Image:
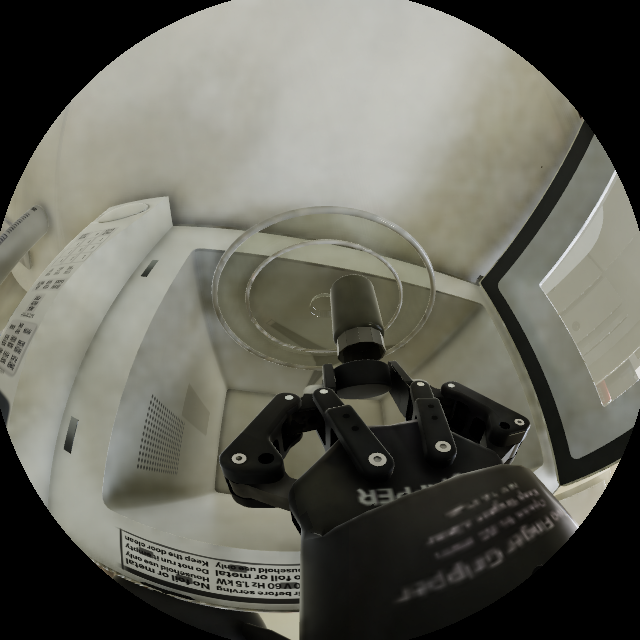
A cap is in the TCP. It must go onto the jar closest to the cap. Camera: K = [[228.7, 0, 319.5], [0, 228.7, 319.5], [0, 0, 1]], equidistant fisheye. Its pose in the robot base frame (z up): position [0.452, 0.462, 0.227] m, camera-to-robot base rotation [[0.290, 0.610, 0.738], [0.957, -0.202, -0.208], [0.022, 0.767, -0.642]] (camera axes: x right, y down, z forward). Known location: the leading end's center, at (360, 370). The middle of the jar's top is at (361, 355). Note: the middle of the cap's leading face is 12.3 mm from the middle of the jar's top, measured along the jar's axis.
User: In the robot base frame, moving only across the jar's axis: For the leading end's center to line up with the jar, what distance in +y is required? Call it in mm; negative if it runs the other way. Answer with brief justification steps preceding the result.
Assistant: Move right ≈ 2.9 mm, along [0.08, 1.00, 0.00]
Move away from the camera ≈ -0.6 mm, along [1.00, -0.08, 0.00]
y: 2.9 × 1.0 + -0.6 × -0.08 = 2.9 mm
So: +2.9
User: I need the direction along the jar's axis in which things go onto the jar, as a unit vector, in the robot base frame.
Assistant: [0.00, 0.00, -1.00]
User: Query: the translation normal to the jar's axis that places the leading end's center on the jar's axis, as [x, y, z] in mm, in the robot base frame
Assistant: [-0.4, 2.9, 0.0]
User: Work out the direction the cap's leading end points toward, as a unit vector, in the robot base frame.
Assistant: [-0.11, 0.03, -0.99]
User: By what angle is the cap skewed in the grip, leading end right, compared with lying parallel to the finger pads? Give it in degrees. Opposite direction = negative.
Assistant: 0
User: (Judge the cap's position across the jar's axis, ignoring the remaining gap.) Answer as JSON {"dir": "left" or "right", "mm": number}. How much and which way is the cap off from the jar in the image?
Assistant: {"dir": "left", "mm": 2.9}
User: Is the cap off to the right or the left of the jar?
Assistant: It's off to the left.
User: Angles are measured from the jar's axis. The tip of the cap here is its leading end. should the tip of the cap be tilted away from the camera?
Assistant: yes
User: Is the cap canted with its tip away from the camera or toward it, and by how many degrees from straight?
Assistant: Tip toward the camera, 6°
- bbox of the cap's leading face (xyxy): [331, 358, 388, 379]
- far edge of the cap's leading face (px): (361, 379)
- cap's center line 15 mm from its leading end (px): (362, 389)
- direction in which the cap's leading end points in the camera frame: [-0.02, -0.83, 0.55]
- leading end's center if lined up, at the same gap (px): (363, 369)
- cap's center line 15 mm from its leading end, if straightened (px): (362, 389)
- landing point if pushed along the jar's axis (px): (358, 356)
